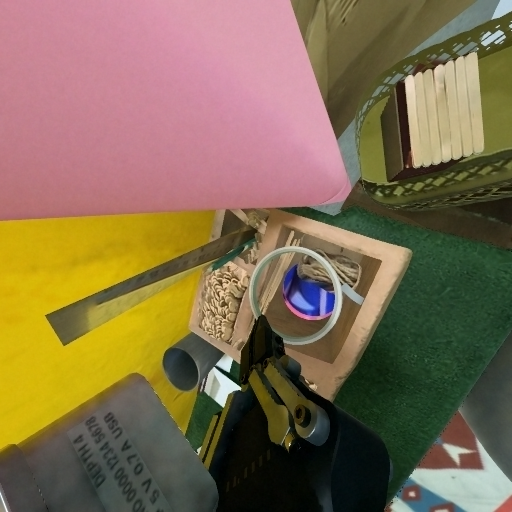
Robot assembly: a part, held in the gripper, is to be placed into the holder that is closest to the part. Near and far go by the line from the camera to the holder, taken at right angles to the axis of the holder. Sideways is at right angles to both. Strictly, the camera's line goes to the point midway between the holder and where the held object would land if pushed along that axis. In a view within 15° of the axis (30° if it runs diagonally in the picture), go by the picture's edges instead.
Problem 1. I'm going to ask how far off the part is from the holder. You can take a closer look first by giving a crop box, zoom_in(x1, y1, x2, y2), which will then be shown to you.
zoom_in(170, 150, 450, 430)
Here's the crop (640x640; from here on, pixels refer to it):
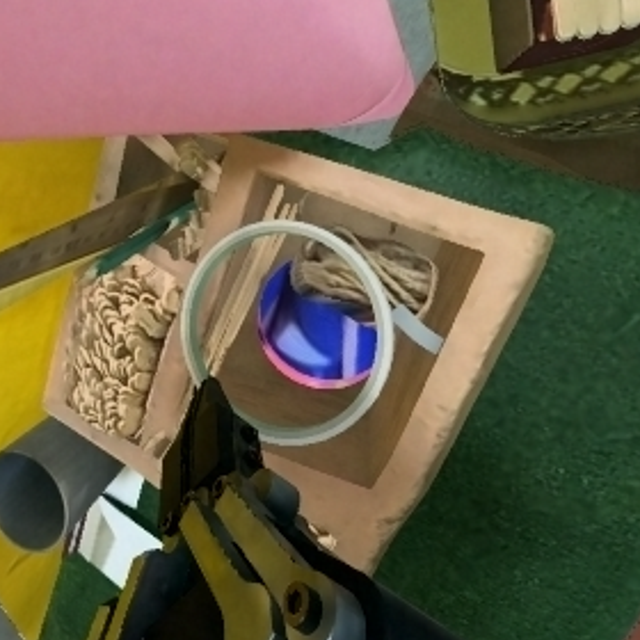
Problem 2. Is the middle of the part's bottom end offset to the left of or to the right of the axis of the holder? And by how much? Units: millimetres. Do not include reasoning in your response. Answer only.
left, 13.0 mm
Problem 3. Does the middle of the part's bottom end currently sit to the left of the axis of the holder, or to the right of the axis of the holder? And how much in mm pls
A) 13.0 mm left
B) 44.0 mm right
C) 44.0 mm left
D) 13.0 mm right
A
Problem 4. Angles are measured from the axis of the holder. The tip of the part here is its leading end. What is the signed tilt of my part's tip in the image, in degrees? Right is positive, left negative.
15.5°
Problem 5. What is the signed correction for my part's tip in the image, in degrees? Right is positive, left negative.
-15.5°
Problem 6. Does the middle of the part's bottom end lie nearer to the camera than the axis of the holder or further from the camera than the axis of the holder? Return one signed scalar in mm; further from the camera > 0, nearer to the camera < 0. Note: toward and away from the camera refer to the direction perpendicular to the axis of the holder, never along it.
-9.2
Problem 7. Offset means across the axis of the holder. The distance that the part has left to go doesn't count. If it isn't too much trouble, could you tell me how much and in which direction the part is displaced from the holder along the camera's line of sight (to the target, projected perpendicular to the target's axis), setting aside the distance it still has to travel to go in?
9.2 mm toward the camera
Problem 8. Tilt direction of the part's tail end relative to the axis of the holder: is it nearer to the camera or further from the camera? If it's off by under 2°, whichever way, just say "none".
nearer
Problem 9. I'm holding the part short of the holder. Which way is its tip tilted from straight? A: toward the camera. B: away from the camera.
B
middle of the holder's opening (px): (307, 340)
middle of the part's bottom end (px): (278, 327)
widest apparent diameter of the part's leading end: 221 px
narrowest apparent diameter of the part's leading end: 203 px
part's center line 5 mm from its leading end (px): (273, 327)
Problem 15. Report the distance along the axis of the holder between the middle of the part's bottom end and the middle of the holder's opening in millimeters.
Can't tell exactly from this far: about 16 to 37 mm. A closer look would settle it.
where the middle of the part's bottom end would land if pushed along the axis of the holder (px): (287, 310)
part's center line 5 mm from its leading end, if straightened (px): (275, 330)
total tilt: 17.7°
